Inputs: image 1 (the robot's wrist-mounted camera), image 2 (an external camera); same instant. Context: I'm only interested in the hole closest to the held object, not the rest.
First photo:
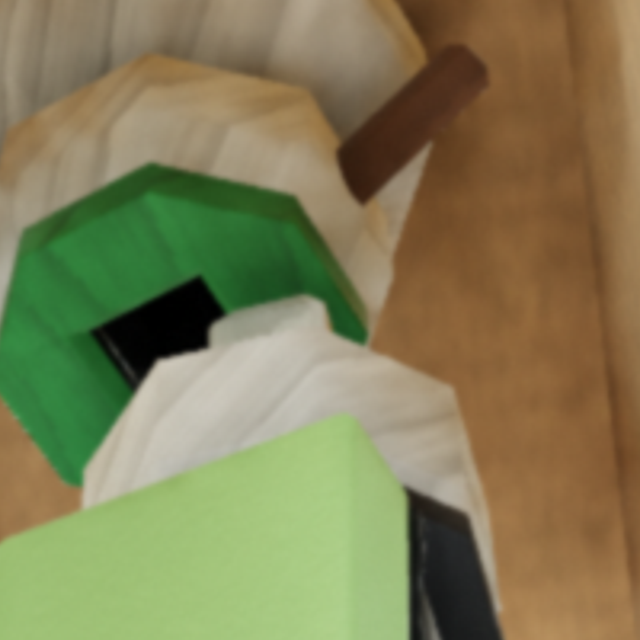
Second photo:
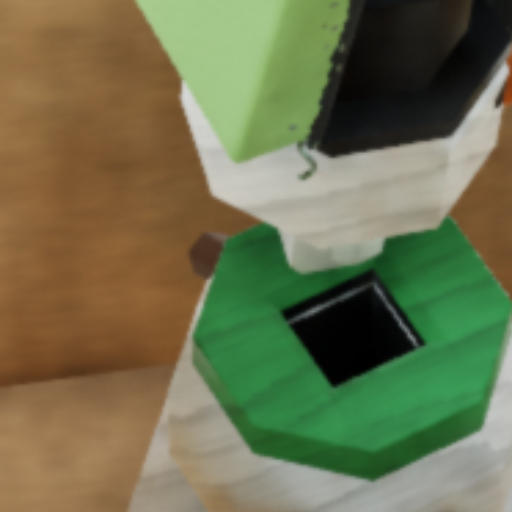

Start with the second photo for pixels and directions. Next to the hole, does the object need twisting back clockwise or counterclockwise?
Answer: counterclockwise
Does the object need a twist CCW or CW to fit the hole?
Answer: It needs a 14.2° twist CCW.
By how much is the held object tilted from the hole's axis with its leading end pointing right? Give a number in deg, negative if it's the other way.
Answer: -4.5
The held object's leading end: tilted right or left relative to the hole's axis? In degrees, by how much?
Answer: Left, 4.5°
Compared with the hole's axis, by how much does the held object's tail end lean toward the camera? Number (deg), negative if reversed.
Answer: 0.1
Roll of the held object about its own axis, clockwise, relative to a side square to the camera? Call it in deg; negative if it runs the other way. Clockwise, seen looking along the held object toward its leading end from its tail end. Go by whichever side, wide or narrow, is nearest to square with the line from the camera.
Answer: -21.8
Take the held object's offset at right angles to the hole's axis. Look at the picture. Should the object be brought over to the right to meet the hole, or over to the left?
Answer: right
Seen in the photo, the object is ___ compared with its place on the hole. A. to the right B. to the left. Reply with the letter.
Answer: B
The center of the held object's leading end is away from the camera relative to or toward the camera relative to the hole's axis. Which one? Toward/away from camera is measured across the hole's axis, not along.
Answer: Away
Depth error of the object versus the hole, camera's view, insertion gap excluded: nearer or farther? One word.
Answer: farther
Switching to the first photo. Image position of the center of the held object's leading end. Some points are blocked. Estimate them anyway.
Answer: (279, 332)
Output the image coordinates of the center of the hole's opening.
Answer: (177, 359)
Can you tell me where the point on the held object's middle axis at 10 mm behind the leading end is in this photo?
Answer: (283, 420)
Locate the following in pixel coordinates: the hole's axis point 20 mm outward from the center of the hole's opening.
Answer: (175, 526)
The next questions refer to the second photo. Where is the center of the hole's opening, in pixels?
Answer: (353, 318)
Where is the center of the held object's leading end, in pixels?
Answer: (321, 243)
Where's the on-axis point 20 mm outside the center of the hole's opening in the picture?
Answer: (354, 174)
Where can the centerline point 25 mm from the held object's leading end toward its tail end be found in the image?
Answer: (346, 61)
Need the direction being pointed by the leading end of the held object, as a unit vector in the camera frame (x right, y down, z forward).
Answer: [-0.08, 0.56, 0.83]
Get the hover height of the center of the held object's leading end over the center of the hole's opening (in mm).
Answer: 1 mm
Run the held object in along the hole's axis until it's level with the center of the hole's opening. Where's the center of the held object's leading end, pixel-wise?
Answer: (321, 248)
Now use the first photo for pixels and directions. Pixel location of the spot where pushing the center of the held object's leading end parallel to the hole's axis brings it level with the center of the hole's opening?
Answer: (279, 326)
